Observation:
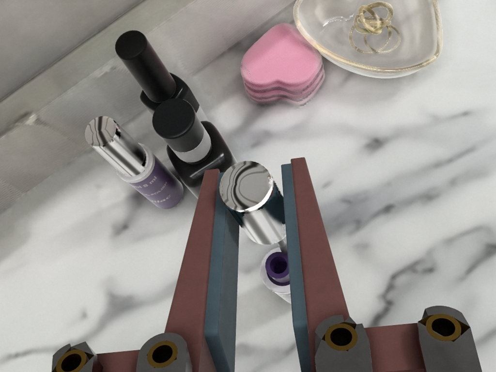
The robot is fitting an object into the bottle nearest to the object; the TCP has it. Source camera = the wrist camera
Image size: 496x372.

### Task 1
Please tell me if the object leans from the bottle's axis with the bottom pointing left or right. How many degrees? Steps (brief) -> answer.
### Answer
Bottom at (286, 250)
50 mm back along its center line: (266, 218)
If it were straight, that would be at (268, 218)
The difference has a component of 2.0 px left
At about 3.06 px/mm, that's 2.0 / 3.06 = 0.7 mm
Its rear end leans asin(0.7 / 50) = 1° that way, so its bottom points right
=> 1 degree right
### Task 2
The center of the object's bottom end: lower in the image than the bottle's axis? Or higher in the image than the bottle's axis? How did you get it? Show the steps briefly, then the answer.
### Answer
Bottom at (286, 250), bottle at (278, 265)
Gap along the axis ≈ 0.7 mm
Pushed straight in, it lands at (286, 250)
Its miss has a component of 14.1 px up in the image
Scale that way ≈ 2.4 px/mm
Offset = 14.1 / 2.4 = 5.9 mm
=> Higher
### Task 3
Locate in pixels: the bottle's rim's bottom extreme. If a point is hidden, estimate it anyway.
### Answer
(278, 273)
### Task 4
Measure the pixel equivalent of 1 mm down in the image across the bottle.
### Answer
2.4
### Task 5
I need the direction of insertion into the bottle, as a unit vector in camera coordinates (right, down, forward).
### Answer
[0.19, 0.32, 0.93]
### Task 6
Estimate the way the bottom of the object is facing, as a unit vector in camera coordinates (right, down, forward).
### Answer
[0.20, 0.32, 0.93]
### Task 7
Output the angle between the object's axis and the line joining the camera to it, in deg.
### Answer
14
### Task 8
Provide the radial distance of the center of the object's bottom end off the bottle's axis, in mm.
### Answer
6.8
